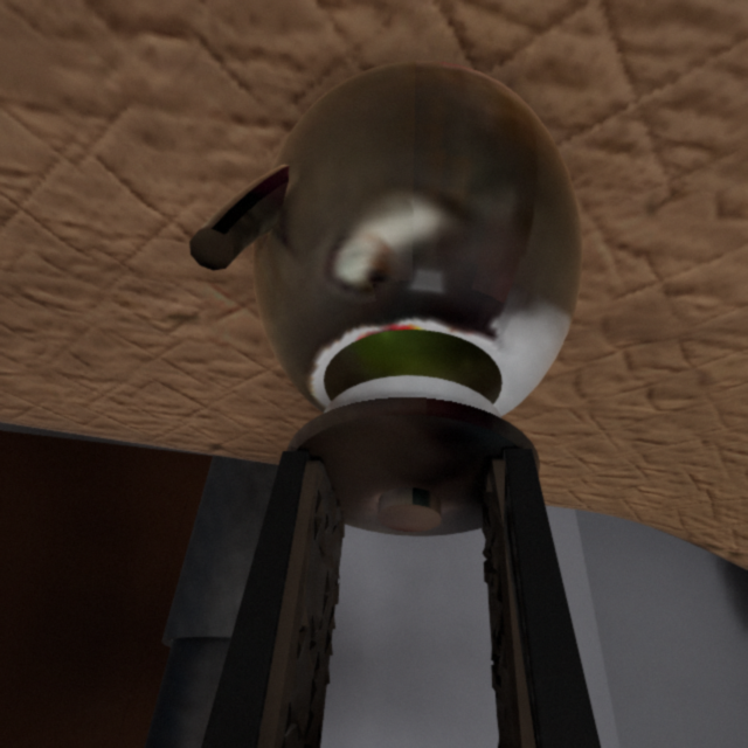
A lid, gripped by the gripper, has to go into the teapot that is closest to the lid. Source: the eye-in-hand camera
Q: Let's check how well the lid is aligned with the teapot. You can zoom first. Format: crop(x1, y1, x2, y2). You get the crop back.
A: crop(140, 140, 590, 590)
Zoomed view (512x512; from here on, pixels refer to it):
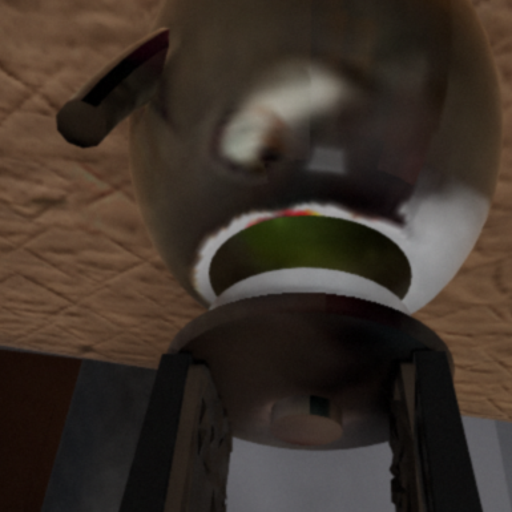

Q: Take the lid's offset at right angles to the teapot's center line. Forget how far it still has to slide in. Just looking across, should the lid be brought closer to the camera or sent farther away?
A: farther away

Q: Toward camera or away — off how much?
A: 6.8 mm toward the camera.

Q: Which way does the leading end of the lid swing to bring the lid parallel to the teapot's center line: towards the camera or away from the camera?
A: Towards

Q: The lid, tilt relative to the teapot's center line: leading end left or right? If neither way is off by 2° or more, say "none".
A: none
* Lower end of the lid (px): [308, 334]
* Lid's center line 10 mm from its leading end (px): [307, 386]
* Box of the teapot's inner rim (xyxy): [208, 214, 411, 333]
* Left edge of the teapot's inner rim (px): [209, 280]
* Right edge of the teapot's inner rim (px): [411, 284]
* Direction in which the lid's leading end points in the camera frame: [0.07, -0.76, 0.65]
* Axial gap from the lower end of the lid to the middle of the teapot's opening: 15.7 mm
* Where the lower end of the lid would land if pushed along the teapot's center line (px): [309, 261]
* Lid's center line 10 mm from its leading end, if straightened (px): [307, 388]
